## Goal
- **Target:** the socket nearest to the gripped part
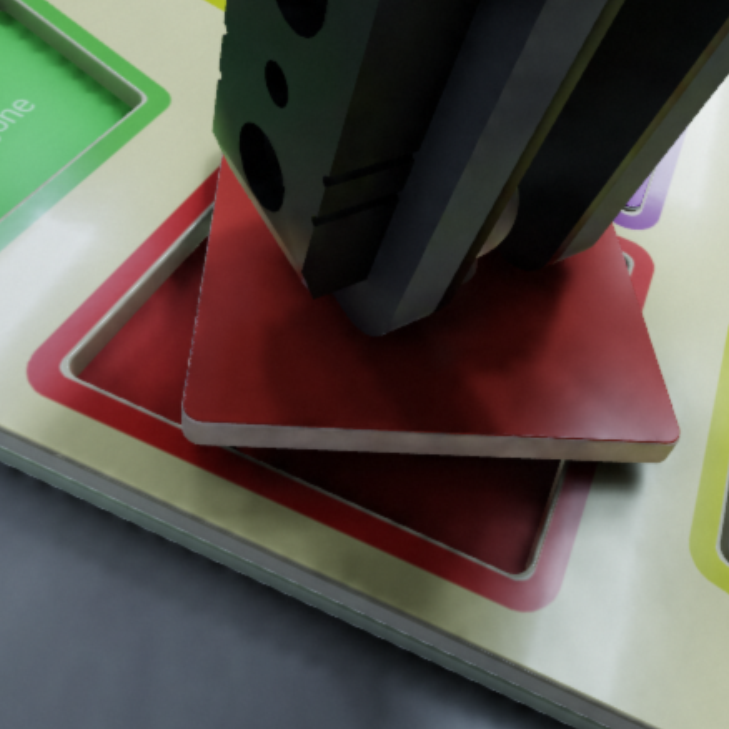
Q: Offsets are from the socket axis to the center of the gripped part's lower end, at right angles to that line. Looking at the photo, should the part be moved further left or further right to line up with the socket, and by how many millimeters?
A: Further left, 3 mm
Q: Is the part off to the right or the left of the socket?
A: It's off to the right.
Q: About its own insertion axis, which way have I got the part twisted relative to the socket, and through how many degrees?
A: Counterclockwise, through 25 degrees.
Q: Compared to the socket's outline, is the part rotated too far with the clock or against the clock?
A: against
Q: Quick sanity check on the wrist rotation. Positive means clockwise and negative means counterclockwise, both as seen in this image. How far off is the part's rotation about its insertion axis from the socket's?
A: -25°
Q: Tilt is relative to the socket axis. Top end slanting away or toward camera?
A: away
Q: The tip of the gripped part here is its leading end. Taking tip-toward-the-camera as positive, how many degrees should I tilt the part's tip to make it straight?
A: -2 degrees
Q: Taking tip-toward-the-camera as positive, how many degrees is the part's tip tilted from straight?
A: 2 degrees
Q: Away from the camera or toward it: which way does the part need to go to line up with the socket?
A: toward
